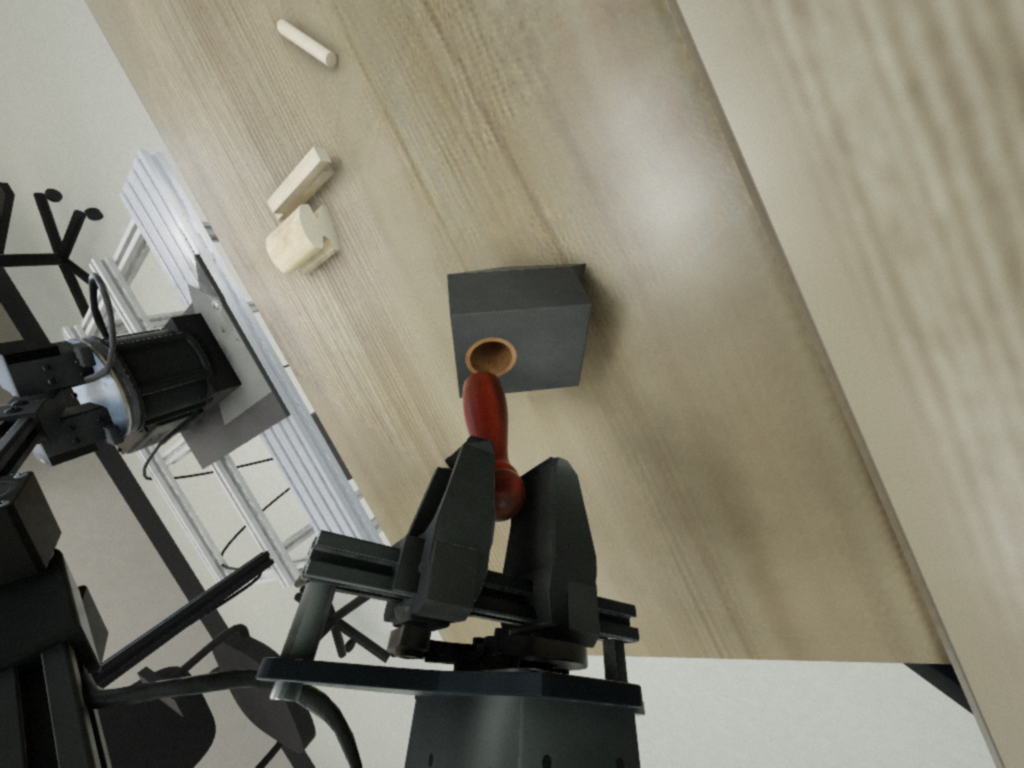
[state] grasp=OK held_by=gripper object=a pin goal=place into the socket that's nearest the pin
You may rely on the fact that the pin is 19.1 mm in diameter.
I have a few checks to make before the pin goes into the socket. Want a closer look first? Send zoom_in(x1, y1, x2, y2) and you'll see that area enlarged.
zoom_in(350, 230, 640, 520)
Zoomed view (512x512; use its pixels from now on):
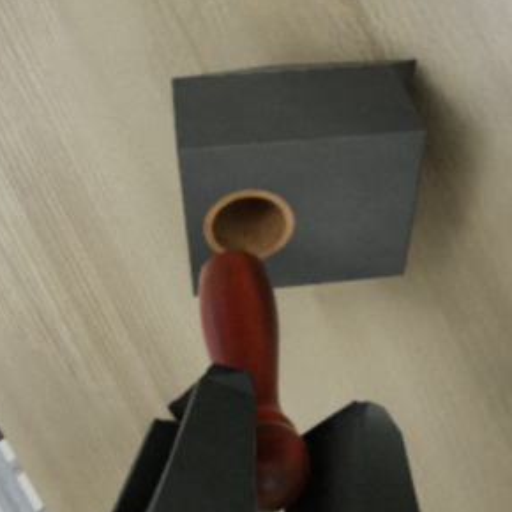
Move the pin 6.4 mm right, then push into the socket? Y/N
No. Tilt the pin's rear end 9° away from the camera, pivoting on its leading end. Then make that move, and slide it straight in.
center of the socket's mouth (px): x=249, y=226
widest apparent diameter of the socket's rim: 75 px
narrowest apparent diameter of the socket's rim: 58 px
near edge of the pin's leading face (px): x=228, y=248
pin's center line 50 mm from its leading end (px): x=253, y=414
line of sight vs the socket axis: 40°
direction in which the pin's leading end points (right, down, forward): [-0.14, -0.55, 0.82]
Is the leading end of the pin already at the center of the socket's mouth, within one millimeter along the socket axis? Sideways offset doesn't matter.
no
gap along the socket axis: 19.4 mm
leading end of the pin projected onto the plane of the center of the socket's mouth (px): x=226, y=230
